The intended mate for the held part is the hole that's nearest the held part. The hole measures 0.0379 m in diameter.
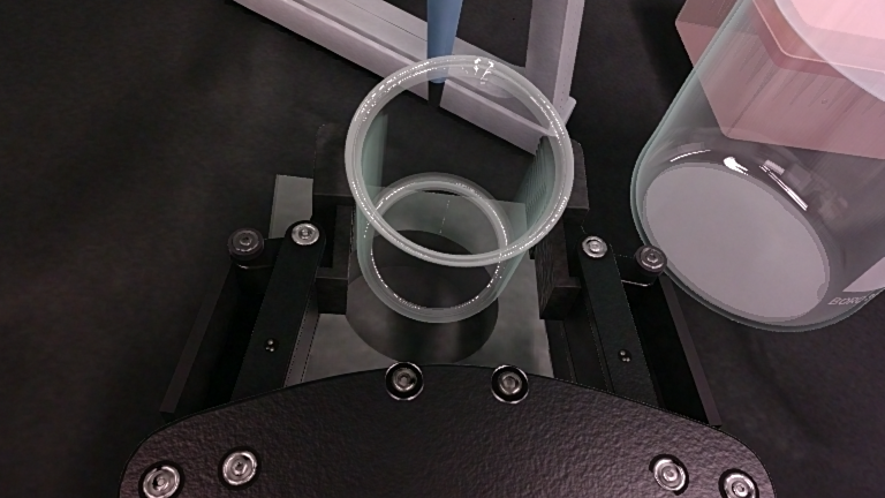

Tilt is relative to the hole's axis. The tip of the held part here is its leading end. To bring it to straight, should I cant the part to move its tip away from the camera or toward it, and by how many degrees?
Tip toward the camera, 19.7°

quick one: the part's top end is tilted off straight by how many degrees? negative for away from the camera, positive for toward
+19.7°

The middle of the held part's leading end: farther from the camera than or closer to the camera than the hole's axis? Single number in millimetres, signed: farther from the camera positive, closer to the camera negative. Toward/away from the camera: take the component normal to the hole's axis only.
+8

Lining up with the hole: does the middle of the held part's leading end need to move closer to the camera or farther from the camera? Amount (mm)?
8 mm closer

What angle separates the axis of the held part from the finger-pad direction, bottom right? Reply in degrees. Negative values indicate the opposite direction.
-0.4

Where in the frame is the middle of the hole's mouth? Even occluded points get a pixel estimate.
[420, 293]

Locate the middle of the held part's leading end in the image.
[436, 248]

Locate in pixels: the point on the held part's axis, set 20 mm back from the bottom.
[444, 216]

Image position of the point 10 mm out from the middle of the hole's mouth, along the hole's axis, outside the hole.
[429, 268]

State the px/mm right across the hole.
4.3

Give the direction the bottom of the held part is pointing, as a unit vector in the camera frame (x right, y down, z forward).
[-0.10, 0.33, 0.94]

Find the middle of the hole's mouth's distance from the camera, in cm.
16.3 cm

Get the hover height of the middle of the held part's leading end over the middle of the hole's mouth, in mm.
8

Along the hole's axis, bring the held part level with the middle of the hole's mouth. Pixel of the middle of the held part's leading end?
[428, 268]
